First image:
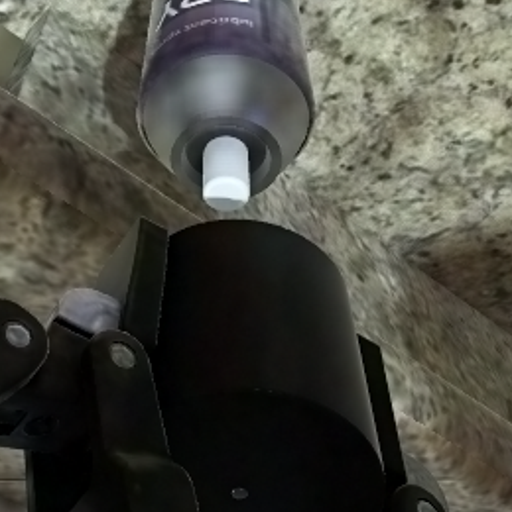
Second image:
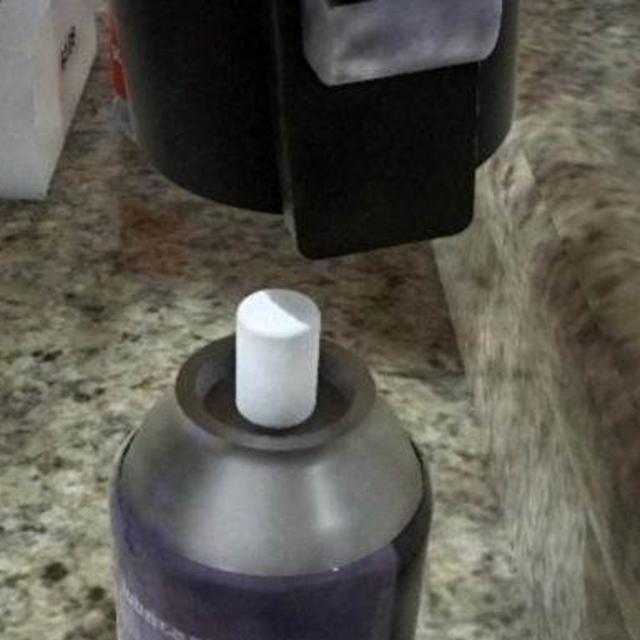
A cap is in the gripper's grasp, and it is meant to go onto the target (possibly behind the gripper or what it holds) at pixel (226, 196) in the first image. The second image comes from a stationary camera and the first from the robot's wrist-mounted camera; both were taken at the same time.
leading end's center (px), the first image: (236, 309)
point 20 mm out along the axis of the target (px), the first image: (226, 257)
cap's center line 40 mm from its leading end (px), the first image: (240, 461)
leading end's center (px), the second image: (323, 106)
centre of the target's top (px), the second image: (279, 307)
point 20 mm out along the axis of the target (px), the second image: (283, 180)
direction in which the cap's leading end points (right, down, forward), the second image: [0.03, 0.72, 0.69]
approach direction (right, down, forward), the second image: [-0.07, 0.80, 0.60]
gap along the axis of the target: 27.0 mm
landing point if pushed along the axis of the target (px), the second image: (314, 277)
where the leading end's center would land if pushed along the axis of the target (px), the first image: (235, 224)
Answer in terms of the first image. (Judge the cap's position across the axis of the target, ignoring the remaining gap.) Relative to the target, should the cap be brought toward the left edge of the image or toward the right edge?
It should be brought toward the left edge.
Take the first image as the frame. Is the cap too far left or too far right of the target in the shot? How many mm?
Right, 2.2 mm
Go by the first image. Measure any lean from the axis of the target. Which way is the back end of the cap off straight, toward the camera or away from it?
Toward the camera, by 8.8°.
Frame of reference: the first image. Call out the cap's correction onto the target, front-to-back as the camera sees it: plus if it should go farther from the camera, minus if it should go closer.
-9.7 mm
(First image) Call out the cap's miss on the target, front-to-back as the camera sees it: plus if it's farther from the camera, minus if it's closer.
+9.7 mm
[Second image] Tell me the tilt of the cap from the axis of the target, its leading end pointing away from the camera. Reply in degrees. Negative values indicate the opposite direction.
6.6
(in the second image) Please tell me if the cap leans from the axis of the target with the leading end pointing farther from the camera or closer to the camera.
farther
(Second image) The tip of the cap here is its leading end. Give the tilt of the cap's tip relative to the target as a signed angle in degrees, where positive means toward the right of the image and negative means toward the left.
+5.9°
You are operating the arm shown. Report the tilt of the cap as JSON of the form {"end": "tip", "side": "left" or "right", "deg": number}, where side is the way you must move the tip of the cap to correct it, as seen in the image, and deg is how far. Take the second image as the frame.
{"end": "tip", "side": "left", "deg": 5.9}
